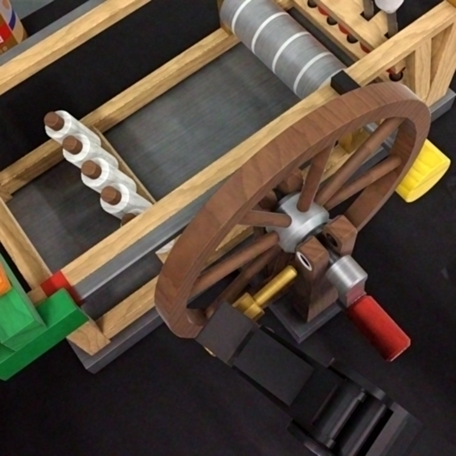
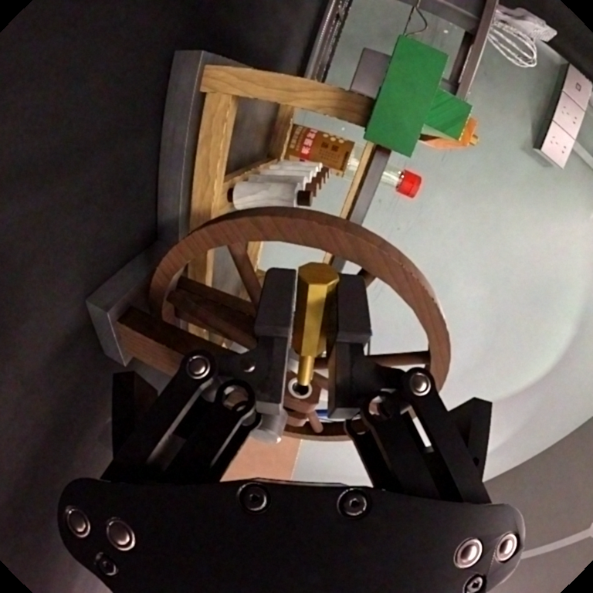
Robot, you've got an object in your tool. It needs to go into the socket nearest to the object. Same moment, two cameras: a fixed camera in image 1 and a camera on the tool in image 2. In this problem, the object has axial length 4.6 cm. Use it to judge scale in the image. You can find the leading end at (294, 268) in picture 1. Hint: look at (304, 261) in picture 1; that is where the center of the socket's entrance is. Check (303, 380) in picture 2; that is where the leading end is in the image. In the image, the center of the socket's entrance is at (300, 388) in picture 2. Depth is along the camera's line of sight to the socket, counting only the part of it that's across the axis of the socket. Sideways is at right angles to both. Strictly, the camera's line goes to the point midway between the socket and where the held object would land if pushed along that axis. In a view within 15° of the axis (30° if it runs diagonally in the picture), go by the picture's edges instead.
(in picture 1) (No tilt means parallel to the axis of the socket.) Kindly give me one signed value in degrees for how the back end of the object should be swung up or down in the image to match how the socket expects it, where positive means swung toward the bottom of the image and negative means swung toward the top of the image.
-3.5°
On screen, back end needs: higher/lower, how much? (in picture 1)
Higher, 3.5°
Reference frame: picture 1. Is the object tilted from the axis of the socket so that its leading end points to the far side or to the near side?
Near side
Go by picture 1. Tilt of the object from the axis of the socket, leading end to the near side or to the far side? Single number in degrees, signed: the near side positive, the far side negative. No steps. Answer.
9.1
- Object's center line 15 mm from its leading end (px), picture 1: (265, 294)
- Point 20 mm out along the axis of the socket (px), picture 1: (264, 291)
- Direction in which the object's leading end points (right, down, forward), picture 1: [0.75, -0.66, 0.00]
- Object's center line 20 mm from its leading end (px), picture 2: (308, 344)
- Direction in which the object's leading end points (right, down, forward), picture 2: [-0.06, 0.78, 0.62]
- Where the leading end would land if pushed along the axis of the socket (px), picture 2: (300, 388)
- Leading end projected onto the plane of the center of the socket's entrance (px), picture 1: (304, 261)
